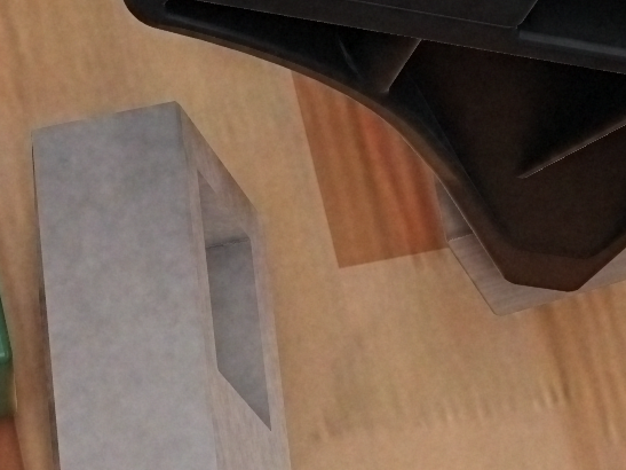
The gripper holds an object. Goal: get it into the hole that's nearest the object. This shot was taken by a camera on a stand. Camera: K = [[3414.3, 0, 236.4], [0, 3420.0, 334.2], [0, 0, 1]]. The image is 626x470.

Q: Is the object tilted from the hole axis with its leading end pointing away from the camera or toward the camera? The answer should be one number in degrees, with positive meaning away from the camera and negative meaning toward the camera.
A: +1

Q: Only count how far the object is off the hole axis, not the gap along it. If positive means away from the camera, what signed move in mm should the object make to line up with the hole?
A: -1.3 mm

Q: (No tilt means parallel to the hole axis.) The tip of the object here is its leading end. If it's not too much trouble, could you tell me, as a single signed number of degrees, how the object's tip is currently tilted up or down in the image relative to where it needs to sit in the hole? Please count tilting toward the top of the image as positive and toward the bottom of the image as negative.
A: -6°

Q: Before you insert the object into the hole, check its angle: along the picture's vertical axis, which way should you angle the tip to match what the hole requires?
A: Up

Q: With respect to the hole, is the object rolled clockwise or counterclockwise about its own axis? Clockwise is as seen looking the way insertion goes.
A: clockwise

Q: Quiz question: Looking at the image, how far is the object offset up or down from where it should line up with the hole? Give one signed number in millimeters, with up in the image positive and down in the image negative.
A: +9.7 mm
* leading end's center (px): [452, 195]
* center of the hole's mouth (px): [234, 302]
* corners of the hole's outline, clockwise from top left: [196, 167], [250, 239], [271, 432], [217, 369]
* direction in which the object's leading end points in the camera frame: [-0.93, 0.28, 0.23]
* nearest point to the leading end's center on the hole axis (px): [463, 259]
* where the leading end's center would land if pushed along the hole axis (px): [224, 239]
